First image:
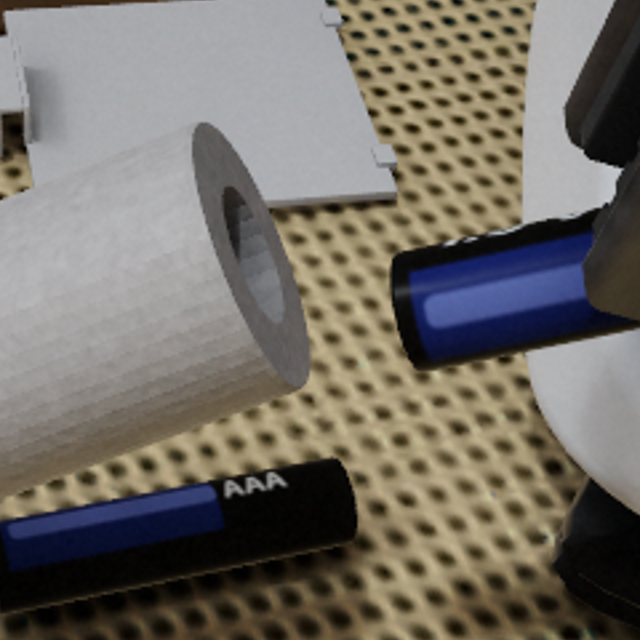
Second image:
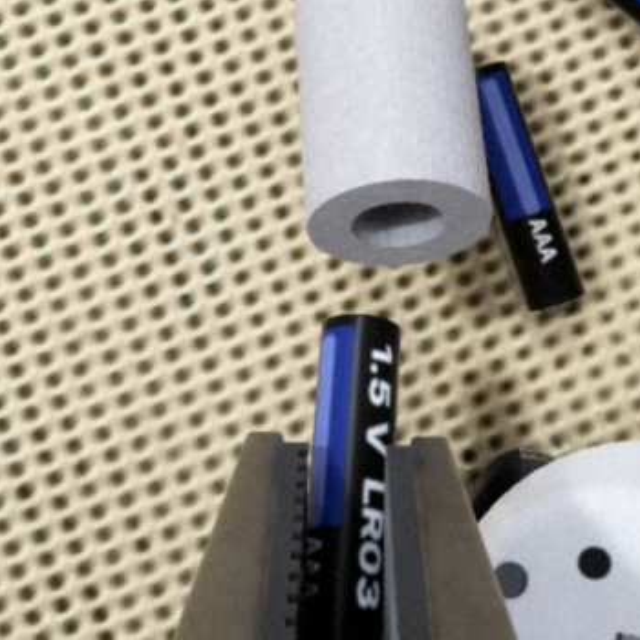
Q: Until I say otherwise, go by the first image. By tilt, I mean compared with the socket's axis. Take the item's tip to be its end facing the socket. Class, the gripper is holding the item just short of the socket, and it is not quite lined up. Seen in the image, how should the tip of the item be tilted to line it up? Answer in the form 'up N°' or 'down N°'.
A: down 8°
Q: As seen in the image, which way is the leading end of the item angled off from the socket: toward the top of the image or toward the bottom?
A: top
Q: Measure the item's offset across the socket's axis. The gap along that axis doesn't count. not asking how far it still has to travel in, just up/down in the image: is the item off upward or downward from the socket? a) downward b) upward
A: a
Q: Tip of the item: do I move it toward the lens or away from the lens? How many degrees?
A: Toward the lens, 3°
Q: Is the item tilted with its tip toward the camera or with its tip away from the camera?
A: It's tilted 3° with its tip away from the camera.
